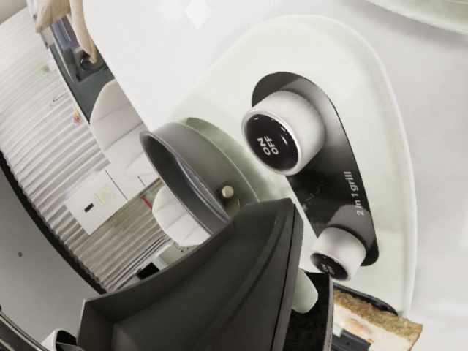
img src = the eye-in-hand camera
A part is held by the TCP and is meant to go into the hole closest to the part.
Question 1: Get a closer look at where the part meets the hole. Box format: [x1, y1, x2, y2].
[110, 0, 390, 280]
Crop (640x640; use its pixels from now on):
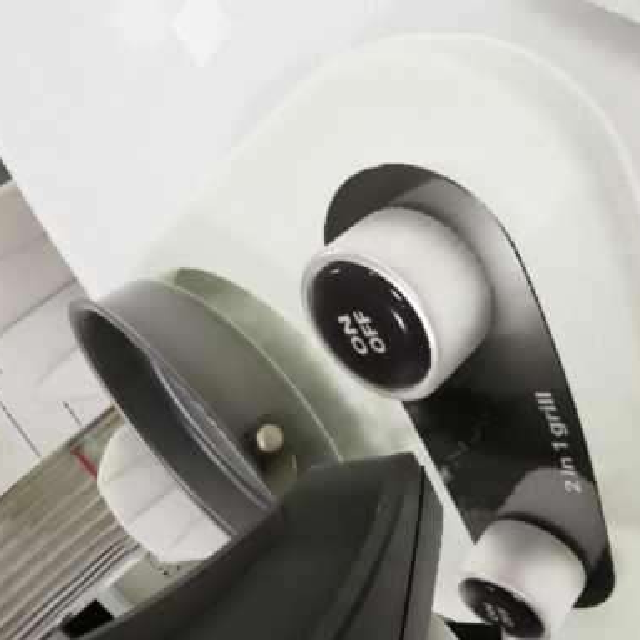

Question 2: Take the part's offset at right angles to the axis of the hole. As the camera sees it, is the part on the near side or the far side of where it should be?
the far side

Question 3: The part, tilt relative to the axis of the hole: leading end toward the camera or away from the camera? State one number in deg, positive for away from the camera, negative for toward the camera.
-1

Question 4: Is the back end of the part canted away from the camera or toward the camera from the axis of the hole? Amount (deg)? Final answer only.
Away, 1°

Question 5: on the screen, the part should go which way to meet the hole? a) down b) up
a

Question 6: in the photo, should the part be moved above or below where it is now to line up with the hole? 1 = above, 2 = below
2

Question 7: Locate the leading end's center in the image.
x=237, y=413

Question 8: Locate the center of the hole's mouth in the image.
x=265, y=427

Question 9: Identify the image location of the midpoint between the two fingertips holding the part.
x=430, y=574

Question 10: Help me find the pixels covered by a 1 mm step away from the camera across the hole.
0.8

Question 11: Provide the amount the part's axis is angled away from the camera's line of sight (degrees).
73°

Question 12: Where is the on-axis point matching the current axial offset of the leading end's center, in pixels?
x=261, y=431

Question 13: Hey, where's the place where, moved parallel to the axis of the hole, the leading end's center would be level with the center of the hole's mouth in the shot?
x=241, y=410

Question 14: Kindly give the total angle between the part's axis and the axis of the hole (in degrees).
1°
